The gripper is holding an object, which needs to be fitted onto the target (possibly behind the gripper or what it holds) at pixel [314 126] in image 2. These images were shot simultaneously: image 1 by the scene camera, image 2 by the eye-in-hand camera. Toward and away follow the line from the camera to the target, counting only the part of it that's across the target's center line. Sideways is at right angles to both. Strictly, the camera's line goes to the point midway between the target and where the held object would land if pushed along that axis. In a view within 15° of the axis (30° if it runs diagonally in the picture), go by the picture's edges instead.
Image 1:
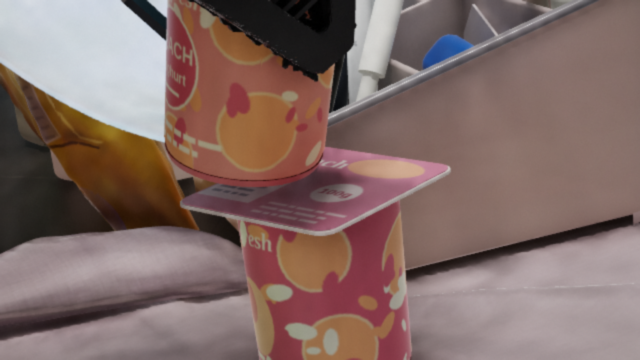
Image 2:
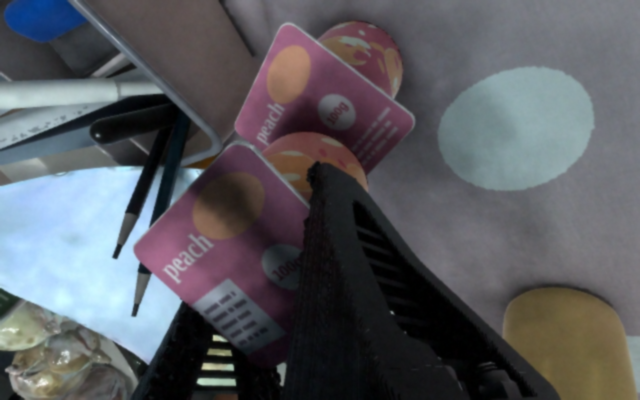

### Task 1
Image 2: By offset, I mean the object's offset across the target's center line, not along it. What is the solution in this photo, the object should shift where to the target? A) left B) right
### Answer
A

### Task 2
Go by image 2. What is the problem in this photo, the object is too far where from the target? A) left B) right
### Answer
B

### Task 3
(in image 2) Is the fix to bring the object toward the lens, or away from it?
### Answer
Toward the lens, 16 mm.

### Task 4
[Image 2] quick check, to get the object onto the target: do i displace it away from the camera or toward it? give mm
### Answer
toward the camera, 16 mm

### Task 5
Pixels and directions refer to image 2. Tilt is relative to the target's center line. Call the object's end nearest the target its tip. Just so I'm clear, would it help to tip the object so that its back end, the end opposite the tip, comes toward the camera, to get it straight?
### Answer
No
